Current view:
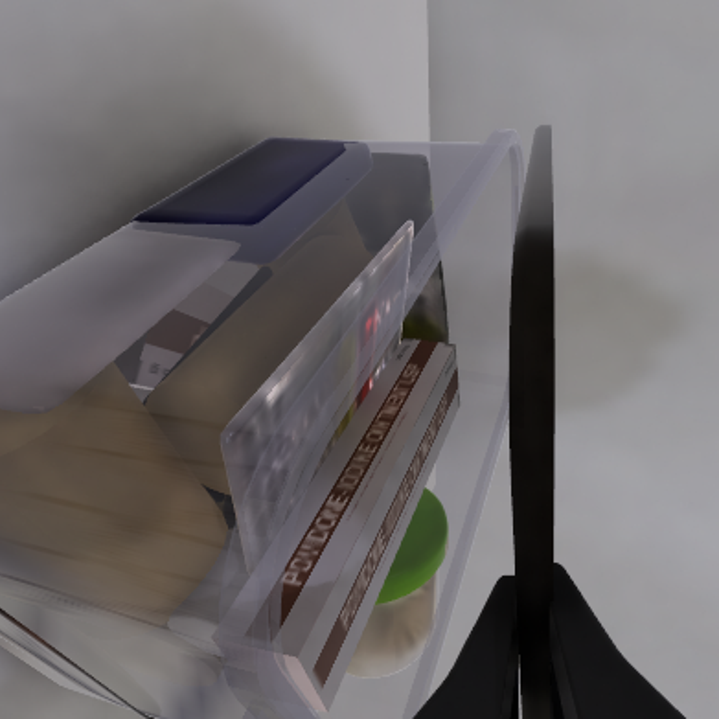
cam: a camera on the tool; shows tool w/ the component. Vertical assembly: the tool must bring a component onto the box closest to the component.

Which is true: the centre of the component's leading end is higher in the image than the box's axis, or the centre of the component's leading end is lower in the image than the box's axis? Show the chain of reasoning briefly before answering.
Leading end at [532, 369], box at [469, 412]
Gap along the axis ≈ 16.3 mm
Pushed straight on, it lands at [483, 362]
Its miss has a component of 50.6 px up in the image
Scale that way ≈ 3.16 px/mm
Offset = 50.6 / 3.16 = 16.0 mm
=> Higher
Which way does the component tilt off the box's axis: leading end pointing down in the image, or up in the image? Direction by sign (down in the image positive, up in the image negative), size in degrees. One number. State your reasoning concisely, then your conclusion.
Leading end at [532, 369]
10 mm back along its center line: [563, 369]
If it were straight, that would be at [563, 373]
The difference has a component of 4.3 px up in the image
At about 3.12 px/mm, that's 4.3 / 3.12 = 1.4 mm
Its back end leans asin(1.4 / 10) = 8° that way, so its leading end points down in the image
=> 8
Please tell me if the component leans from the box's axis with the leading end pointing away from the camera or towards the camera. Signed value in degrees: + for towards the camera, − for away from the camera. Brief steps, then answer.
If it were straight, the component would be seen about 83° from end-on
It's seen about 88° from end-on
Its back end leans 88 - 83 = 5° away from the camera, so its leading end points towards the camera
=> 5
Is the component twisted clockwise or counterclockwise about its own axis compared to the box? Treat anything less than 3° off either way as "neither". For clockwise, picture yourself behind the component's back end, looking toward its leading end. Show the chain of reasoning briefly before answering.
Across its leading end, its midline runs from [528, 156] to [534, 516]
Matched to the box, that would run from [526, 169] to [535, 491]
So it's rolled about 11° clockwise
=> Clockwise
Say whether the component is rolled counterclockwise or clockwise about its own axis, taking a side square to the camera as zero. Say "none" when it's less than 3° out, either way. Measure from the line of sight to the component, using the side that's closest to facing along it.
Counterclockwise
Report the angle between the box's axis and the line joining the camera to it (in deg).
77
